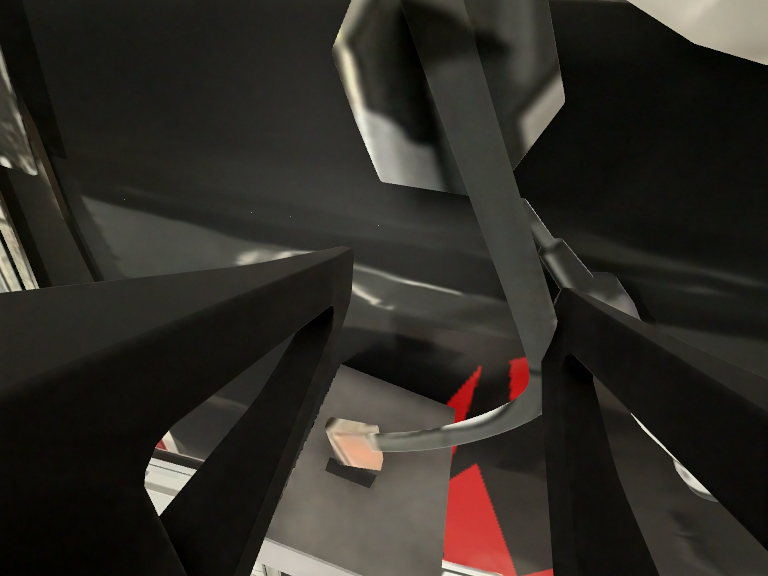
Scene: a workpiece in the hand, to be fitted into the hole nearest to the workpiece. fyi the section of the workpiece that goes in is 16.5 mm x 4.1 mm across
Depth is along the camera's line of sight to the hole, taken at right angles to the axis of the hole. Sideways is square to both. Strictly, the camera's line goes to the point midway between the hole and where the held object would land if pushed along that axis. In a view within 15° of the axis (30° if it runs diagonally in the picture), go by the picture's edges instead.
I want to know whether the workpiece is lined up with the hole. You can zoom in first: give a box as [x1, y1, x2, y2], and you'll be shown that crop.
[240, 310, 480, 550]
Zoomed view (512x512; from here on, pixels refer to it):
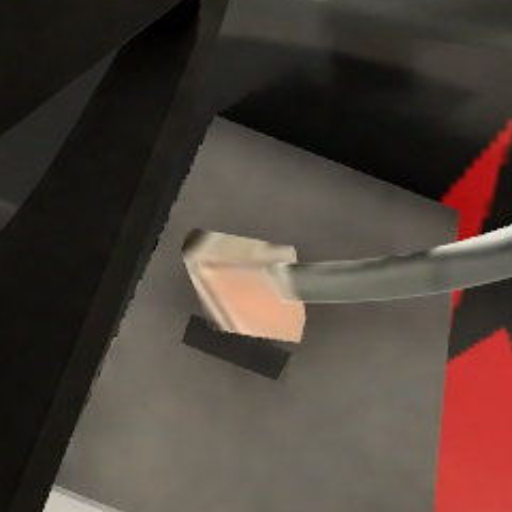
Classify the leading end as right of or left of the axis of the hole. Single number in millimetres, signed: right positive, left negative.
0
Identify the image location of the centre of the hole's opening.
[237, 348]
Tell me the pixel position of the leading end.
[250, 326]
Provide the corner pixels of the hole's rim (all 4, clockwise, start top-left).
[191, 313], [292, 353], [284, 384], [180, 343]
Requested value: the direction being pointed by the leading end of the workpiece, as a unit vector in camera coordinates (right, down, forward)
[-0.06, 0.82, 0.57]
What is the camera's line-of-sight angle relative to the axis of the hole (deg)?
29°
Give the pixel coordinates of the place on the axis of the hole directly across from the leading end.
[249, 322]
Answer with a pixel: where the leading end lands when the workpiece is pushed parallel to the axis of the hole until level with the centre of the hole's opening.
[237, 351]
